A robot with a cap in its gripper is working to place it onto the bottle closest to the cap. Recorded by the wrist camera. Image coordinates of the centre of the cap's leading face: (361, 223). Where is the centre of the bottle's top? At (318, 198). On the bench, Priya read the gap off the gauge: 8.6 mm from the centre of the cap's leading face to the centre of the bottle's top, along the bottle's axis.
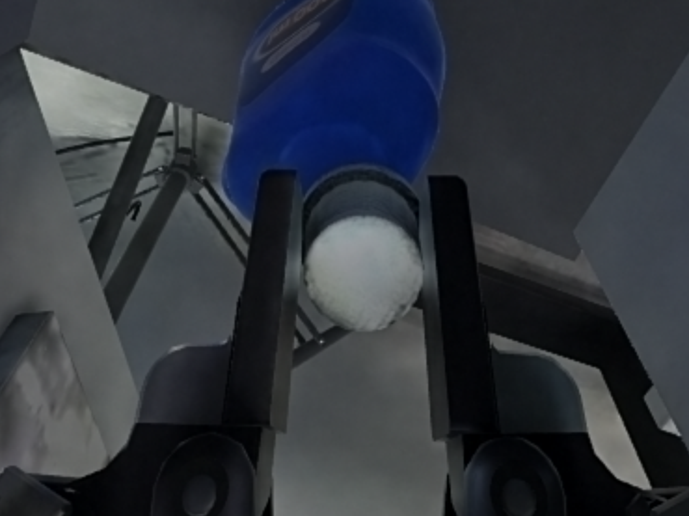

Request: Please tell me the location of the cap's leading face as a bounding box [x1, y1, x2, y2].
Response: [298, 161, 424, 285]

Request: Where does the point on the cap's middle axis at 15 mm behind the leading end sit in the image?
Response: (362, 251)

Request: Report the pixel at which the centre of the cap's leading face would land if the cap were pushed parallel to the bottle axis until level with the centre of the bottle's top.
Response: (361, 198)

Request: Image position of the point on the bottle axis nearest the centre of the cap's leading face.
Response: (314, 222)

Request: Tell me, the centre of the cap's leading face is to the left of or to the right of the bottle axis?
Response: Right

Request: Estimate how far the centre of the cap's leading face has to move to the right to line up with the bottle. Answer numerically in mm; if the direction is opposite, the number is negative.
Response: -9.3

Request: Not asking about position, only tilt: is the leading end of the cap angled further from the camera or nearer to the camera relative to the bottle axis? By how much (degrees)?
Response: 18° further

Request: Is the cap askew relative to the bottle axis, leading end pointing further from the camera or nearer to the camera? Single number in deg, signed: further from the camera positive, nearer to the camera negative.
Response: 18
